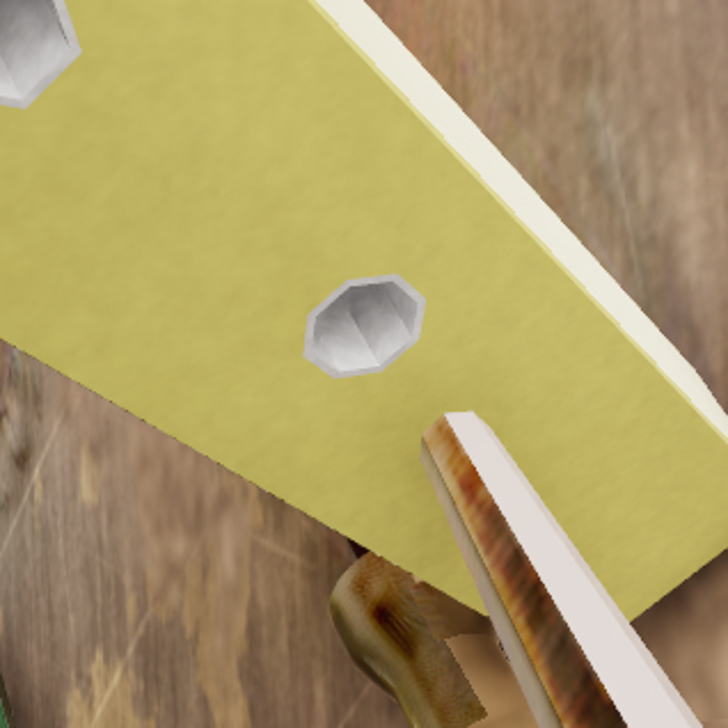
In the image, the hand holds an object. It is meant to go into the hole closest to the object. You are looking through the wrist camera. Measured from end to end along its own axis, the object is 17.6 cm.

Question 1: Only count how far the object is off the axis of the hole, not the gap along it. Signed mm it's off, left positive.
-1.7 mm

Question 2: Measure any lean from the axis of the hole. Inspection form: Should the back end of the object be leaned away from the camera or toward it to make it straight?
The back end should be leaned 13° away from the camera.

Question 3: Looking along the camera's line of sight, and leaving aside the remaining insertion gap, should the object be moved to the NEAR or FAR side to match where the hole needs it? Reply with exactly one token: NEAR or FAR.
FAR

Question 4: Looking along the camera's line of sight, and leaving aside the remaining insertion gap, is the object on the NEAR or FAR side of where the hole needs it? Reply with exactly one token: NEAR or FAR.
NEAR
